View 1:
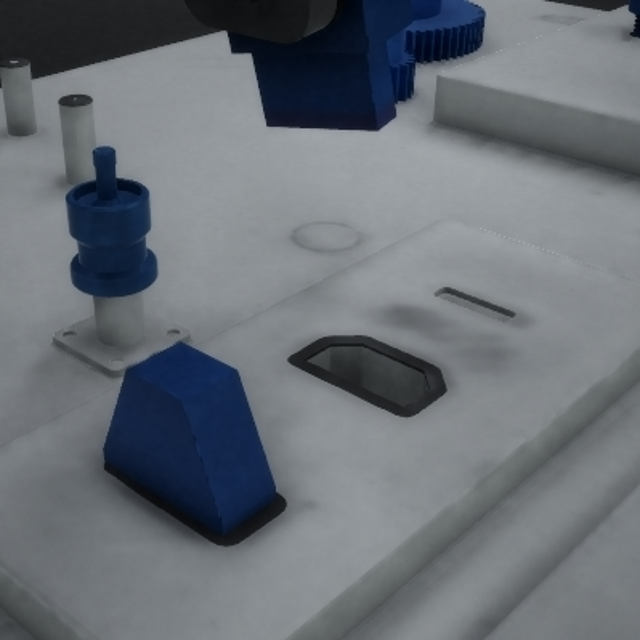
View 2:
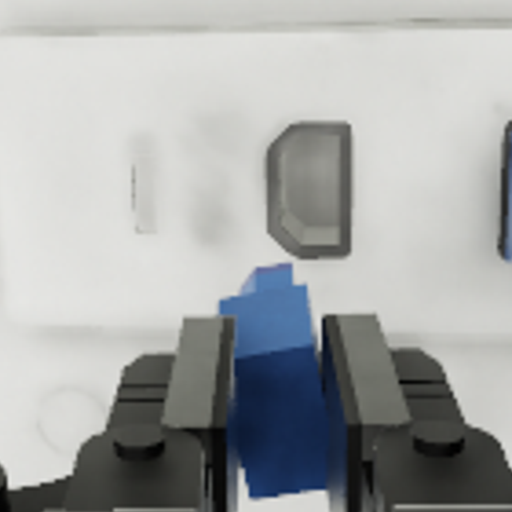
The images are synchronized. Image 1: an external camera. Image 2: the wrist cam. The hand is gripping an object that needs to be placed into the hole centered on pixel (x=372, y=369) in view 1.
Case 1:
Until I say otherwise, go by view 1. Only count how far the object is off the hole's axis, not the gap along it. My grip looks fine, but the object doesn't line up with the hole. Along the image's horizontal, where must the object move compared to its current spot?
To the right of it.
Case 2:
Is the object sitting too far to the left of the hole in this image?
Yes
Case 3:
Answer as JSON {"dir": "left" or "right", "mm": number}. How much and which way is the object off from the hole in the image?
{"dir": "left", "mm": 7.1}
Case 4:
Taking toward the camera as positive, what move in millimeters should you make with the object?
7.9 mm
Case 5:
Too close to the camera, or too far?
Too far.
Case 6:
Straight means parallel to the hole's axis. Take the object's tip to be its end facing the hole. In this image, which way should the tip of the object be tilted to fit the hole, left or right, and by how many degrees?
Left, 11 degrees
